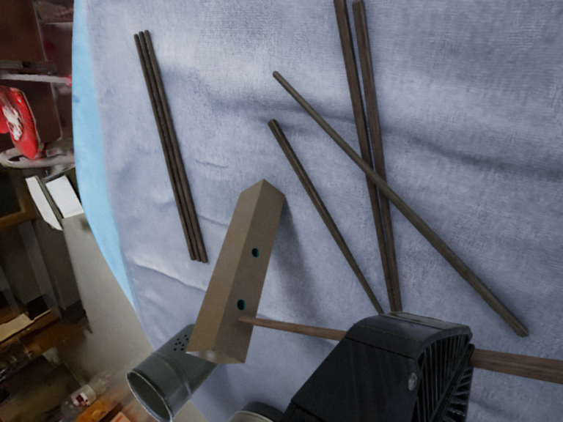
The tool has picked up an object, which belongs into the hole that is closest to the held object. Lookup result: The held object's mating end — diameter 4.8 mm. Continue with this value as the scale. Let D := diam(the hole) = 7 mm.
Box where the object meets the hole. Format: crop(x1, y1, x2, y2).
crop(210, 280, 310, 380)
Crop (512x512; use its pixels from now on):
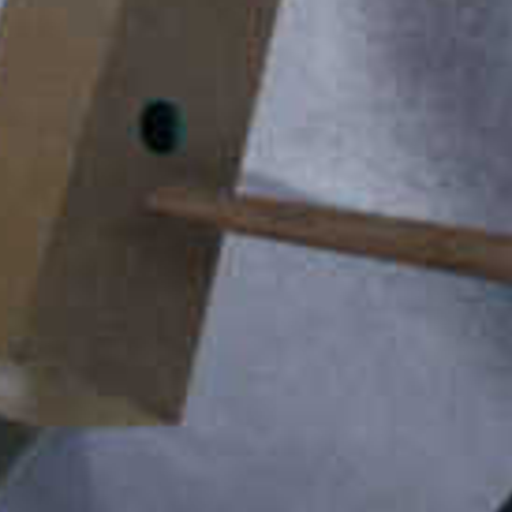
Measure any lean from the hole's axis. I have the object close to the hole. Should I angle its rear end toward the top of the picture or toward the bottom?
Top
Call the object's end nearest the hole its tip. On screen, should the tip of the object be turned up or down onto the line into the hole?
down
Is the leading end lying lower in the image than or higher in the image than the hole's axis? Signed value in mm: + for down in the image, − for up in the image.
9
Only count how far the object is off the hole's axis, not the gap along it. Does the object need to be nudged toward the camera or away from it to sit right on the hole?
Away from it
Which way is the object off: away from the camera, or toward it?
toward
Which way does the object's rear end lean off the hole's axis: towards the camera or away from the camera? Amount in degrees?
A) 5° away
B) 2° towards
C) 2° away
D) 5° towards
A
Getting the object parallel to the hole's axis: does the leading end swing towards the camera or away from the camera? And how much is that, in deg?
away, 5°
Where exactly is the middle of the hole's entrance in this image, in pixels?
[161, 127]
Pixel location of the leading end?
[157, 200]
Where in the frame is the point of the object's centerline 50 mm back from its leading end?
[475, 253]
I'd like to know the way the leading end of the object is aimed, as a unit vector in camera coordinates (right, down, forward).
[-0.77, 0.10, 0.63]
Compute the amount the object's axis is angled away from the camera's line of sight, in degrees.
44°
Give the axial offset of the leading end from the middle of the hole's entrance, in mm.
4 mm
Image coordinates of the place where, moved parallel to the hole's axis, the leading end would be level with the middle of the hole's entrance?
[139, 203]
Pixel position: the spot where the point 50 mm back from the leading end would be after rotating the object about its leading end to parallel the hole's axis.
[436, 151]
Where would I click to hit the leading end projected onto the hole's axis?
[179, 123]
